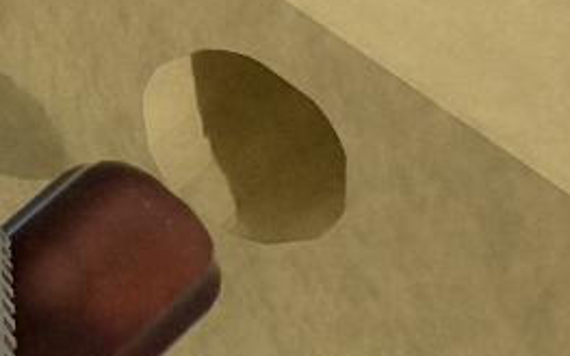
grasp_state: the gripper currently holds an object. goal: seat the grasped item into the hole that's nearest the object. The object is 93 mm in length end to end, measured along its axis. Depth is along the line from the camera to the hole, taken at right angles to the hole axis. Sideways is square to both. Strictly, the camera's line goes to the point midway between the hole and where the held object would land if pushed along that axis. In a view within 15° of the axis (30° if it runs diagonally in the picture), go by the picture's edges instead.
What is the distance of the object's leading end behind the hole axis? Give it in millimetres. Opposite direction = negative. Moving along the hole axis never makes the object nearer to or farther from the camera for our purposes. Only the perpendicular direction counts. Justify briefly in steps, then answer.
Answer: Leading end at [161, 217], hole at [236, 151]
Gap along the axis ≈ 14.8 mm
Pushed straight in, it lands at [228, 158]
Its miss has a component of 10.7 px away from the viewer
Scale that way ≈ 4.98 px/mm
Offset = 10.7 / 4.98 = 2.1 mm
Final answer: 2.1
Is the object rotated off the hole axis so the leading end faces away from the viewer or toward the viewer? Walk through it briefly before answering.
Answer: Leading end at [161, 217]
20 mm back along its center line: [54, 313]
If it were straight, that would be at [61, 305]
The difference has a component of 13.3 px away from the viewer
At about 3.53 px/mm, that's 13.3 / 3.53 = 3.8 mm
Its rear end leans asin(3.8 / 20) = 11° that way, so its leading end points toward the viewer
Final answer: toward
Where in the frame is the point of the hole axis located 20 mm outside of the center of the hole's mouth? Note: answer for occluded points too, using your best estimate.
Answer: [143, 233]
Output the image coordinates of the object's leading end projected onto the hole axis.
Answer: [168, 211]
